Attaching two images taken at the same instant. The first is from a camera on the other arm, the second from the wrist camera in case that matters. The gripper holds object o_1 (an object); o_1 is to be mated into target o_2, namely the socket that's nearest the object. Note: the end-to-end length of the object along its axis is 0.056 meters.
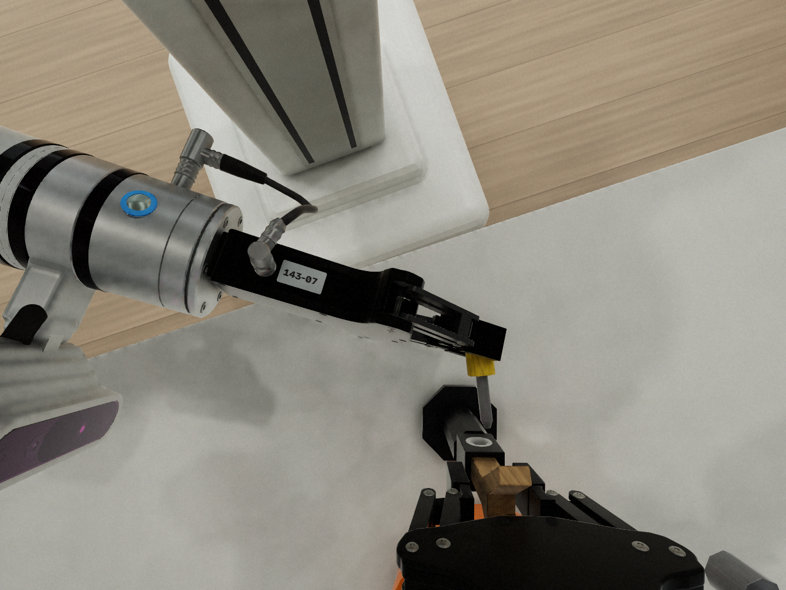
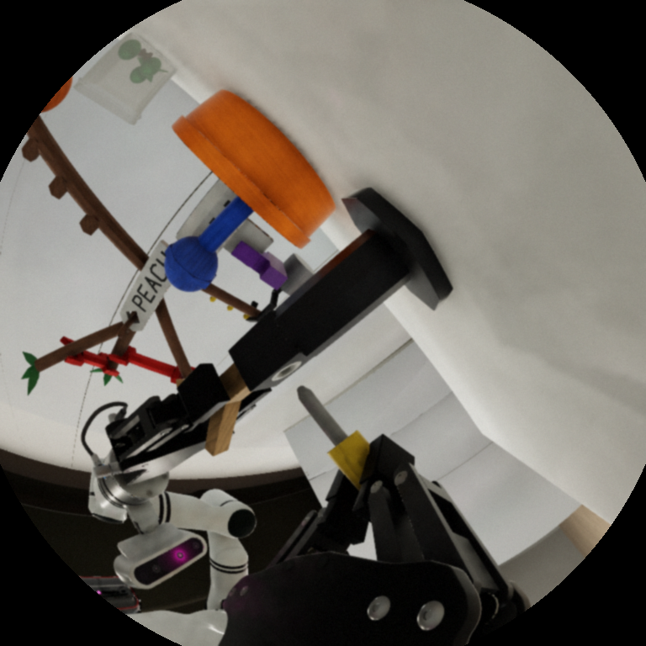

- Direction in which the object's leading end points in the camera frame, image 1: [0.09, 0.99, -0.14]
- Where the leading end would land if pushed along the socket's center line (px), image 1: (487, 442)
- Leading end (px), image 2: (299, 387)
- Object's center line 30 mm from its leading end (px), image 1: (481, 371)
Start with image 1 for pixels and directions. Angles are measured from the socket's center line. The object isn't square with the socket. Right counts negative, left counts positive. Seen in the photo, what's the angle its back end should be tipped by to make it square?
-7°
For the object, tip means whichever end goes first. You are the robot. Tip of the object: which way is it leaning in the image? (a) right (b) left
a
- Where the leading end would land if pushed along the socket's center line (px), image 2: (289, 372)
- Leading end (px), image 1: (487, 428)
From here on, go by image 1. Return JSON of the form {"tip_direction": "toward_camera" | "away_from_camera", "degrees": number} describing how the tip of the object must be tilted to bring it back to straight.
{"tip_direction": "away_from_camera", "degrees": 5}
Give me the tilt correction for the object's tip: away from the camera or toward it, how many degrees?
Away from the camera, 5°
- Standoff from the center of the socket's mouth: 7.6 mm
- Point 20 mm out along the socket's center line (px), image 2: (314, 413)
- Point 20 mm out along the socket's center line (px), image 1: (479, 404)
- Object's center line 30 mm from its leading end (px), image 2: (345, 445)
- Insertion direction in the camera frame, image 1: [-0.01, 1.00, -0.02]
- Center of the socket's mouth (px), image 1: (478, 441)
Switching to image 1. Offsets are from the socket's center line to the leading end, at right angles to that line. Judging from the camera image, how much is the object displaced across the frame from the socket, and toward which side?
4.5 mm toward the right
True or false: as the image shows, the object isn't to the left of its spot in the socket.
True
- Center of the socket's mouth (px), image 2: (286, 371)
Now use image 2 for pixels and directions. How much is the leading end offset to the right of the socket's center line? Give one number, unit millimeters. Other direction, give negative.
0.8
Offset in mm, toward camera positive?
-4.4 mm
